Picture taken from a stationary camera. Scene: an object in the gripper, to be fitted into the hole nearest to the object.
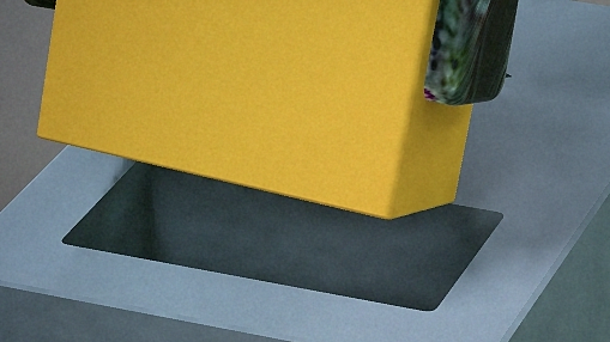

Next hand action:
Swing the object's back end 11.7 deg to the left and 19.3 deg nearer to the camera, pivoting on its leading end. Shift the object 5.6 mm to the right and 1.2 mm nearer to the camera. Then push it straight in.
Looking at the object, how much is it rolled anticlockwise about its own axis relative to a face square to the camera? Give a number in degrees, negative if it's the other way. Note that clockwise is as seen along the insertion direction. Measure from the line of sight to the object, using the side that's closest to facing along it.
-21.7
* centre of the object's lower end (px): (247, 169)
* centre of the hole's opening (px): (284, 228)
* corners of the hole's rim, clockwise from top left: (147, 150), (506, 213), (433, 313), (58, 243)
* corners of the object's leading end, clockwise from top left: (33, 136), (117, 123), (456, 202), (389, 220)
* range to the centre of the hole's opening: 53.9 cm
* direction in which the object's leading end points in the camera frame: [-0.17, 0.97, 0.17]
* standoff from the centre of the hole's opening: 10.4 mm
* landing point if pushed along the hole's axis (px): (249, 225)
